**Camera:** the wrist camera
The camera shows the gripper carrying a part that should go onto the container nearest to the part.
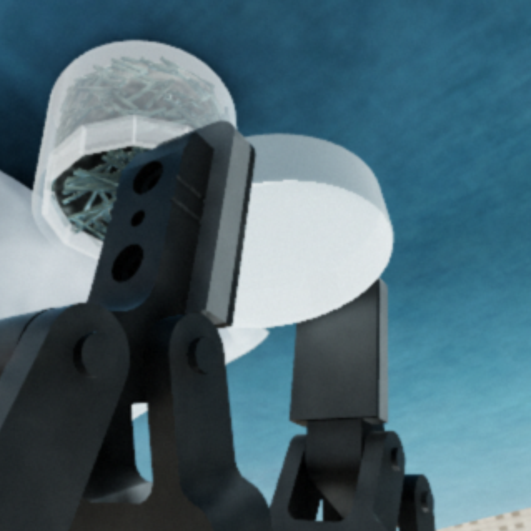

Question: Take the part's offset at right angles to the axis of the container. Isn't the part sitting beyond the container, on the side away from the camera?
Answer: No
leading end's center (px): (264, 223)
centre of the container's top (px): (141, 212)
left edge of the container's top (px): (43, 215)
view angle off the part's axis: 51.0°
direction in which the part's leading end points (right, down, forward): [-0.12, -0.80, 0.59]
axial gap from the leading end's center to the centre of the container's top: 12.8 mm
